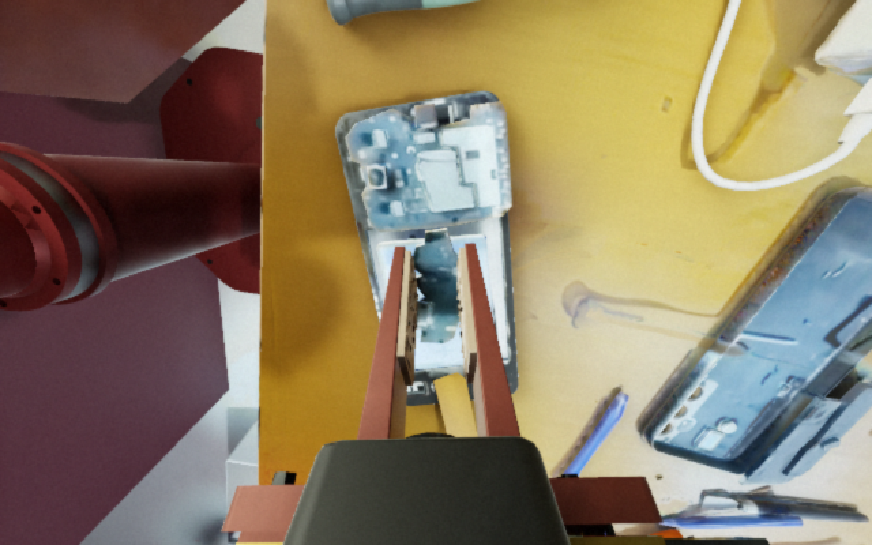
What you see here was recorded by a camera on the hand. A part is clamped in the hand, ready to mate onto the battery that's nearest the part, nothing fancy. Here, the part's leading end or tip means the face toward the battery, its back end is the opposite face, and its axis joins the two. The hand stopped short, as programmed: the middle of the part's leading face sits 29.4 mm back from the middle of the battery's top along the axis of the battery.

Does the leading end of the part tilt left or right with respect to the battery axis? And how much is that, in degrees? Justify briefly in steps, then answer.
Leading end at (440, 288)
10 mm back along its center line: (440, 299)
If it were straight, that would be at (440, 298)
The difference has a component of 0.2 px right
At about 2.71 px/mm, that's 0.2 / 2.71 = 0.1 mm
Its back end leans asin(0.1 / 10) = 1° that way, so its leading end points left
Answer: left, 1 deg
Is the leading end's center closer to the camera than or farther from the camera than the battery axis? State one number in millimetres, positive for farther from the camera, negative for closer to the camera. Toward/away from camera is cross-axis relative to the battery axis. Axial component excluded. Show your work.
Leading end at (440, 288), battery at (441, 307)
Gap along the axis ≈ 29.4 mm
Pushed straight on, it lands at (440, 266)
Its miss has a component of 41.3 px closer to the camera
Scale that way ≈ 1.81 px/mm
Offset = 41.3 / 1.81 = 22.8 mm
Answer: -22.8
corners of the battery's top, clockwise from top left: (374, 244), (486, 228), (498, 362), (403, 373)
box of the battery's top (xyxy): [374, 228, 498, 373]
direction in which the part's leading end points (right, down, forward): [0.01, -0.35, 0.94]
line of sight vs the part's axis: 24 deg
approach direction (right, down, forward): [0.01, -0.33, 0.94]
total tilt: 1 deg
